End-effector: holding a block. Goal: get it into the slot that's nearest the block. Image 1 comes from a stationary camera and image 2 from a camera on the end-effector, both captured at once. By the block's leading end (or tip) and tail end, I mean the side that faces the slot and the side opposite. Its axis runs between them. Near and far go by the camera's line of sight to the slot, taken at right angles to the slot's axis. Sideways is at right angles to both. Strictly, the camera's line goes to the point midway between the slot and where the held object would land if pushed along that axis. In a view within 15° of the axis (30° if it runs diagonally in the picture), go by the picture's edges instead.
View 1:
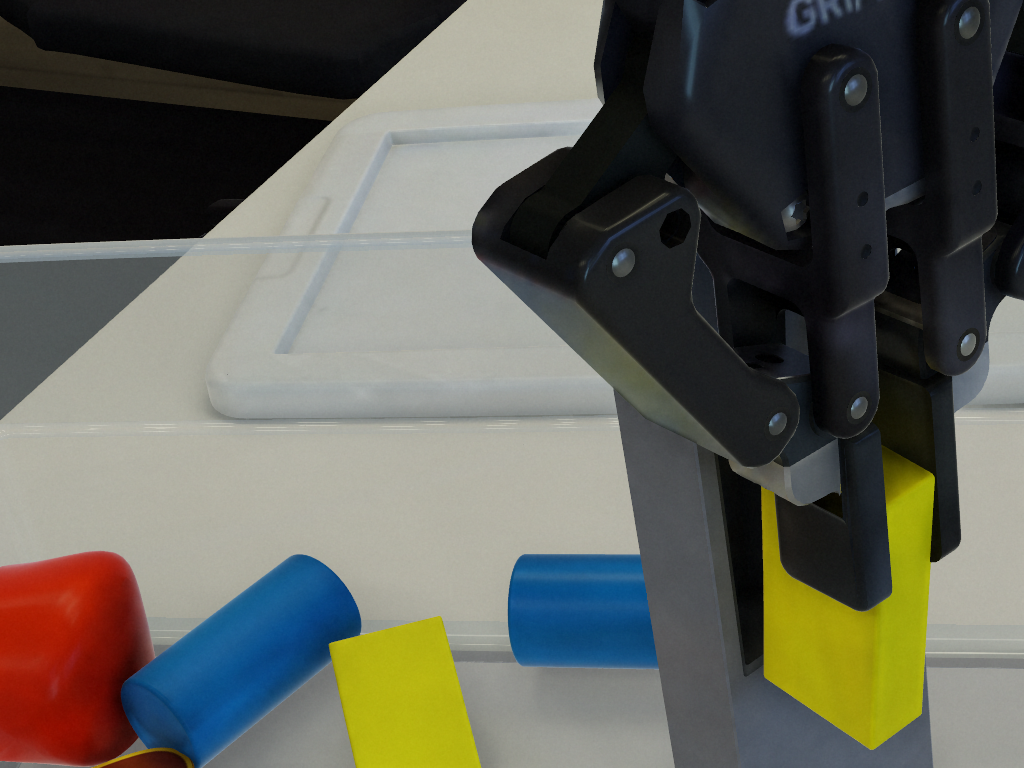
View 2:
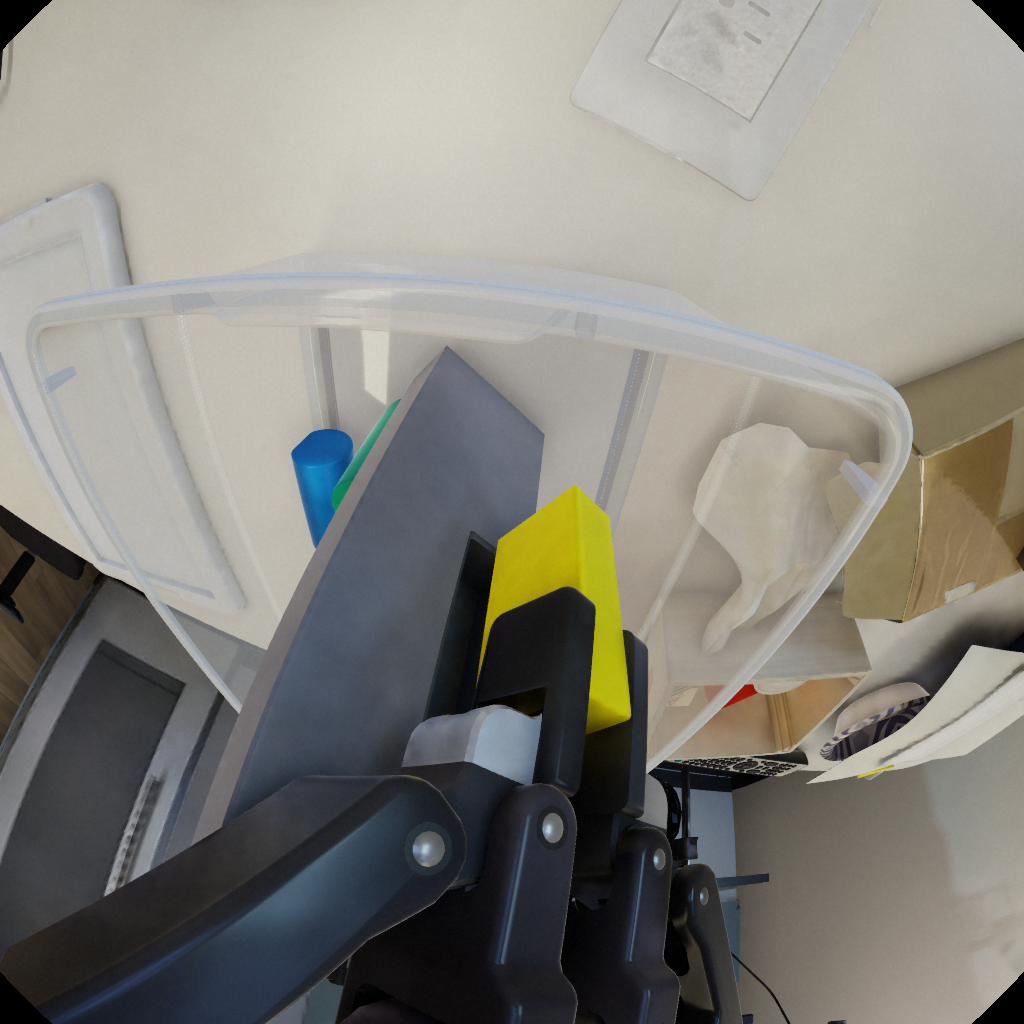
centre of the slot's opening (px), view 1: (764, 518)
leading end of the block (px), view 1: (787, 546)
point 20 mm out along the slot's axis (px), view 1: (840, 559)
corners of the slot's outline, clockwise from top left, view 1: (711, 405), (784, 359), (812, 618), (745, 667)
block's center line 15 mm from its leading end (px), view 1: (845, 583)
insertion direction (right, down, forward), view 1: [-0.63, -0.34, 0.70]
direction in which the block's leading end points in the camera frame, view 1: [-0.64, -0.41, 0.65]
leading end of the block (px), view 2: (505, 636)
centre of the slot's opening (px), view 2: (476, 648)
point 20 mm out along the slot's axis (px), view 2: (535, 621)
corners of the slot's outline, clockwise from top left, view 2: (469, 536), (517, 571), (486, 781), (417, 755)
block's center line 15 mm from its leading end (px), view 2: (552, 610)
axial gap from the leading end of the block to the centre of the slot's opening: 8 mm
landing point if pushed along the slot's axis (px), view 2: (483, 646)
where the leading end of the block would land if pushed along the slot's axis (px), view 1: (757, 530)
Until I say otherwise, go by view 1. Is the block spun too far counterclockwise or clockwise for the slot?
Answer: Clockwise
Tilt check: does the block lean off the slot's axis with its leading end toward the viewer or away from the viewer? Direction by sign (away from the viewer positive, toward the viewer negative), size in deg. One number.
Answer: -4
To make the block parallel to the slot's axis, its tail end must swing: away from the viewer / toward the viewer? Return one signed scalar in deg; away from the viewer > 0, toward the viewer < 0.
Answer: -4
